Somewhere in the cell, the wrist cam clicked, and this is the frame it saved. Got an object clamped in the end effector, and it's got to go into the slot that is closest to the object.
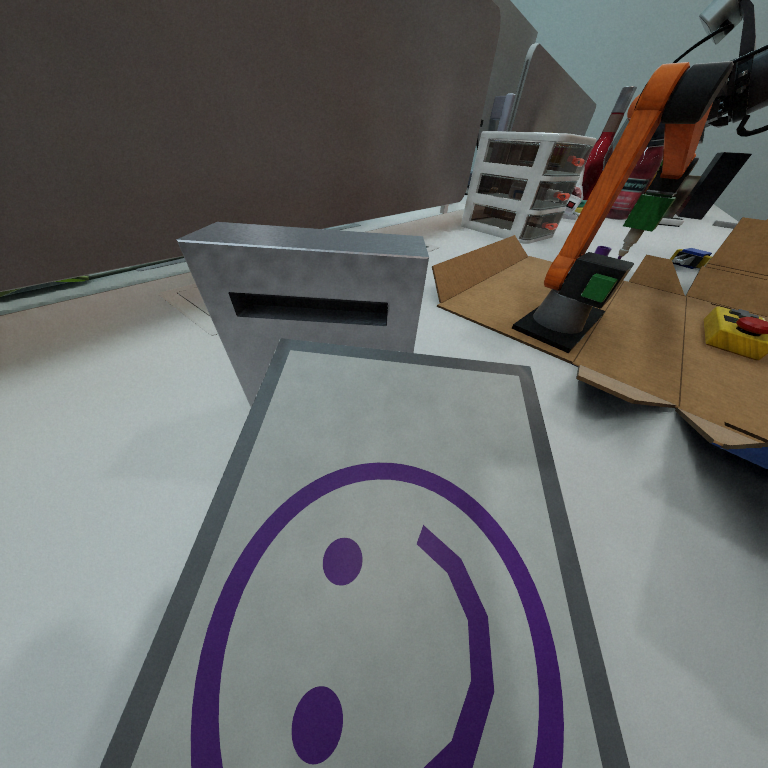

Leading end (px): (403, 361)
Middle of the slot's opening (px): (310, 309)
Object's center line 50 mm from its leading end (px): (381, 630)
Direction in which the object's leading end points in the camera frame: [0.10, -0.84, 0.53]
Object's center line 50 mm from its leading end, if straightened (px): (414, 644)
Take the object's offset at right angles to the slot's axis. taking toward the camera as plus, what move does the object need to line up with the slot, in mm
-20.0 mm
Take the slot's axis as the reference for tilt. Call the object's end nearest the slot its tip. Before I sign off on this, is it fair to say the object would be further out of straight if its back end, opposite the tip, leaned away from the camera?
Yes
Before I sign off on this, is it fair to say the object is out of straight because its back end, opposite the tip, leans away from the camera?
Yes
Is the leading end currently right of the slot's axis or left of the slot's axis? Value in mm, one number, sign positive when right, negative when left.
+31.2
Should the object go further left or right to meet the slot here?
left
